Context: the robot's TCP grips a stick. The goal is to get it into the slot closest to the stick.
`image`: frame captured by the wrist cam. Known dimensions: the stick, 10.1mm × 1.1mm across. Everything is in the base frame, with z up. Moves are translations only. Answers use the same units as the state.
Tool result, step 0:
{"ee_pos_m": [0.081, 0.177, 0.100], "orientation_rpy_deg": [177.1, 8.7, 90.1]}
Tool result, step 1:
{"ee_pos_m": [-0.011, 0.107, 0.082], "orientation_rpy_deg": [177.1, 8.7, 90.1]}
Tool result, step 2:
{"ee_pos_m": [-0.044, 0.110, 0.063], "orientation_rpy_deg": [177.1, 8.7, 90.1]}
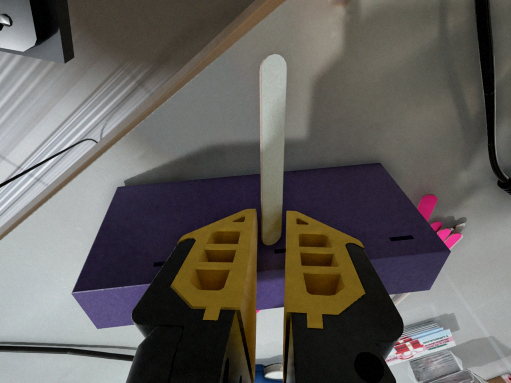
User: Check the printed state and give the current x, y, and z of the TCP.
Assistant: [-0.044, 0.110, 0.063]
